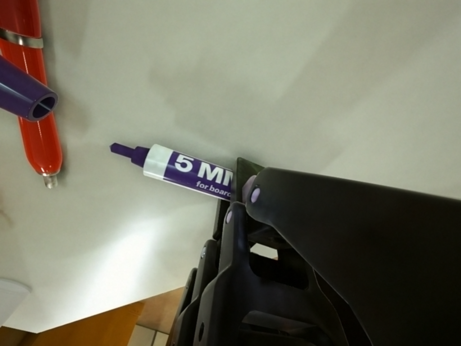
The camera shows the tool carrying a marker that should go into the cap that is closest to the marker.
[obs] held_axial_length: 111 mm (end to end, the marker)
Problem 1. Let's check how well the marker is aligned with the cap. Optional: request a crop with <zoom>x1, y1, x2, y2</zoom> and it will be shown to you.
<zoom>0, 30, 240, 270</zoom>
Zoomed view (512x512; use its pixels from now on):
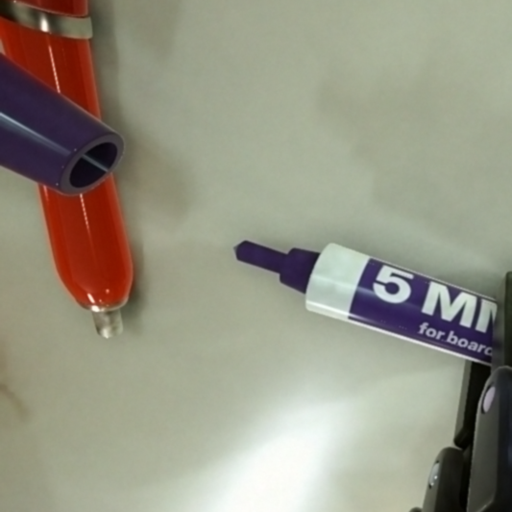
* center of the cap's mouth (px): (94, 165)
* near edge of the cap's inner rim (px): (80, 157)
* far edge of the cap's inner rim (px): (106, 172)
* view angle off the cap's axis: 70 degrees
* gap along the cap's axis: 27.0 mm
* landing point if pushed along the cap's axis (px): (83, 162)

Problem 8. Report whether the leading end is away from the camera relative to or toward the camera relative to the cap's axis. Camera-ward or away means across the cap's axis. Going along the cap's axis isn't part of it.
toward

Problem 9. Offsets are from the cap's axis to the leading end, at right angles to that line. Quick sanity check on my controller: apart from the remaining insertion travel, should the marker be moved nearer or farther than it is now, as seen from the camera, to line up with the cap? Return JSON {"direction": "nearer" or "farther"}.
{"direction": "farther"}

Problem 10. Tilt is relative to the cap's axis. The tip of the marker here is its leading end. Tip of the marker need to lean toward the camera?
Yes

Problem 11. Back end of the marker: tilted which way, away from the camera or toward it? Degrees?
Toward the camera, 17°
